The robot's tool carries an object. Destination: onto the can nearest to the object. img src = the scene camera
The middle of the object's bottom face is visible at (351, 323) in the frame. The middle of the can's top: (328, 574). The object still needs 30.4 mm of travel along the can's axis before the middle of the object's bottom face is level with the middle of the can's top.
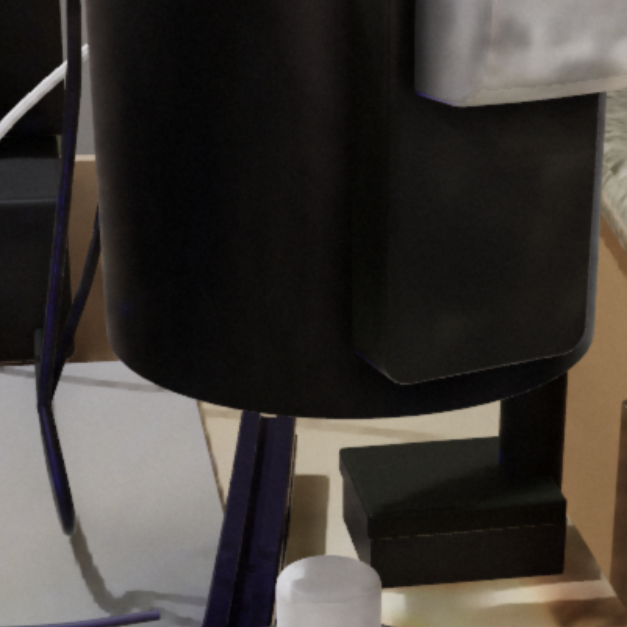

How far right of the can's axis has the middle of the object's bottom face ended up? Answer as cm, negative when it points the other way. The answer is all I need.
+0.25
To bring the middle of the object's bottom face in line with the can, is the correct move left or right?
left
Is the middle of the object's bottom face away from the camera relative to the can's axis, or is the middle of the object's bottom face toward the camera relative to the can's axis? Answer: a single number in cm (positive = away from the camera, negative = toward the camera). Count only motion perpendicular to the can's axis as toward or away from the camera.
-0.04
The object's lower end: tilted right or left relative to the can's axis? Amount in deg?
0°
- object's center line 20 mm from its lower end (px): (351, 139)
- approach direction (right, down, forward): [-0.02, 0.90, 0.43]
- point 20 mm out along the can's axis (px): (328, 412)
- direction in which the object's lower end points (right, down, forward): [-0.02, 0.90, 0.44]
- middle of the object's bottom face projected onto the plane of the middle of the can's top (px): (351, 576)
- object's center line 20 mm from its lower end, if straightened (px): (352, 138)
